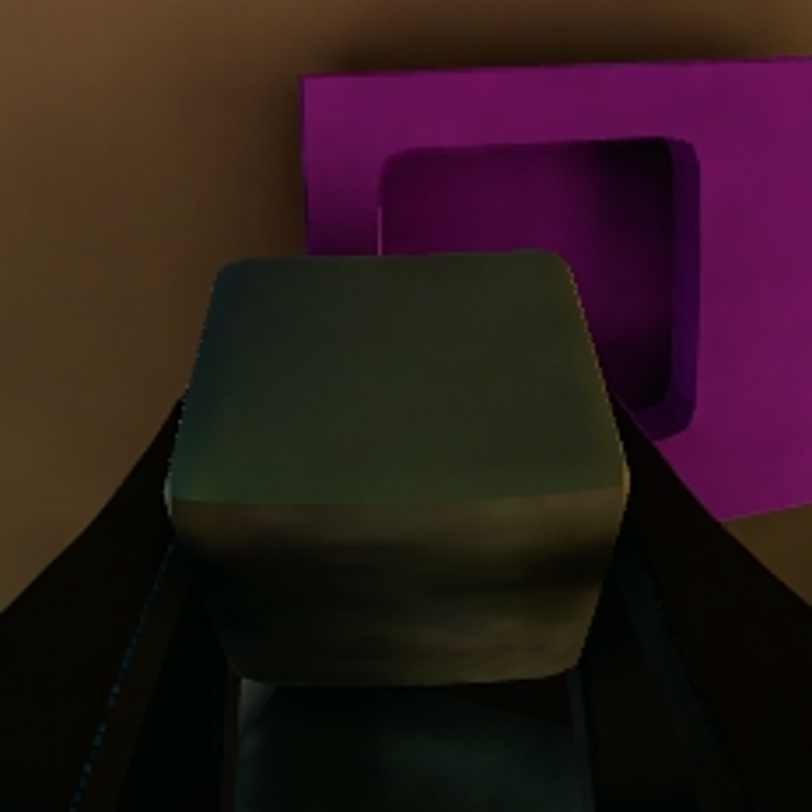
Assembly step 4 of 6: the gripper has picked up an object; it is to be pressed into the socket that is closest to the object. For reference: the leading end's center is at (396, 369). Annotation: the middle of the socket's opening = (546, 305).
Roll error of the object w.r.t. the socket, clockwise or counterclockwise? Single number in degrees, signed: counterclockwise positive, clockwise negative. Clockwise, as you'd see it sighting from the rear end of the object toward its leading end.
0
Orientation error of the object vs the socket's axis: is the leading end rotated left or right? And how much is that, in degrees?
right, 7°
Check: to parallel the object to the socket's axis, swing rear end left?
no
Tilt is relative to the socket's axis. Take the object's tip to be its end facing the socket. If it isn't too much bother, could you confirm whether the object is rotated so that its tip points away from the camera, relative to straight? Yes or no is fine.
No
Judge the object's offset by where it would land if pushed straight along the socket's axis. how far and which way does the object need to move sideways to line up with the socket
21 mm right
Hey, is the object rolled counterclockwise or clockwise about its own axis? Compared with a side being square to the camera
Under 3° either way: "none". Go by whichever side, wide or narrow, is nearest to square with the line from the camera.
none
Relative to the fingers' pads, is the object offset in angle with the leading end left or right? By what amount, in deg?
0°
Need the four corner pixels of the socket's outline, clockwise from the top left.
(375, 149), (700, 134), (693, 435), (388, 461)
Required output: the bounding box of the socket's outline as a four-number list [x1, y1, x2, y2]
[375, 134, 700, 461]
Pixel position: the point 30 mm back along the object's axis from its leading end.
(401, 575)
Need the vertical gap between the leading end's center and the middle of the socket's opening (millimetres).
10 mm
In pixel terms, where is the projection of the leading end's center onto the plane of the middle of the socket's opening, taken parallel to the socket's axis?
(396, 344)
